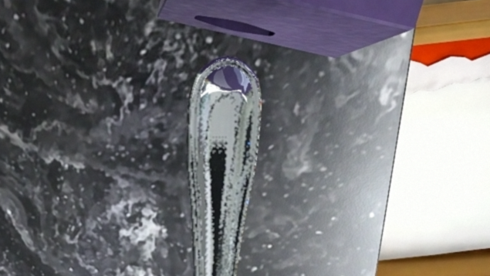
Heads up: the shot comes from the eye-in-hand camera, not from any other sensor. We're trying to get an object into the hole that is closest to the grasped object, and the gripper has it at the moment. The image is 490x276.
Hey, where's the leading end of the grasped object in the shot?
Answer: [226, 56]

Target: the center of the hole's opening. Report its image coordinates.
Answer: [234, 25]

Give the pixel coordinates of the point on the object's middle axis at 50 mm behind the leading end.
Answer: [217, 240]

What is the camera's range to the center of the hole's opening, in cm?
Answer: 17.4 cm

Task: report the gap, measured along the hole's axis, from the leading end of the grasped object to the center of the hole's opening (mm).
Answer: 8.4 mm

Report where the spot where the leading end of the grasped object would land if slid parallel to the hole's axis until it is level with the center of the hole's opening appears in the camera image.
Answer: [234, 24]

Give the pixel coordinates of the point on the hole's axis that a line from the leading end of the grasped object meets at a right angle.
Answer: [226, 57]

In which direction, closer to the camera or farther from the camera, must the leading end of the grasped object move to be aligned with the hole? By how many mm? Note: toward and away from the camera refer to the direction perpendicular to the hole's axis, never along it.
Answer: farther, 1.6 mm

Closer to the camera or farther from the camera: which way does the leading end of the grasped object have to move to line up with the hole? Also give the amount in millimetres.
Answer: farther, 1.6 mm

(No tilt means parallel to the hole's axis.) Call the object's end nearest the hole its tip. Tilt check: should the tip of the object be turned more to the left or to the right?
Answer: right

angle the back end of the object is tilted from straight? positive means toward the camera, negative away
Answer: +4°

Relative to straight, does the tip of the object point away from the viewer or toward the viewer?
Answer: away

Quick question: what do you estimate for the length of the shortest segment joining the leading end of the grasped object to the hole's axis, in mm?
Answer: 1.6 mm

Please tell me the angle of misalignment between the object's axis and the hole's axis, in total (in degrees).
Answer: 12°
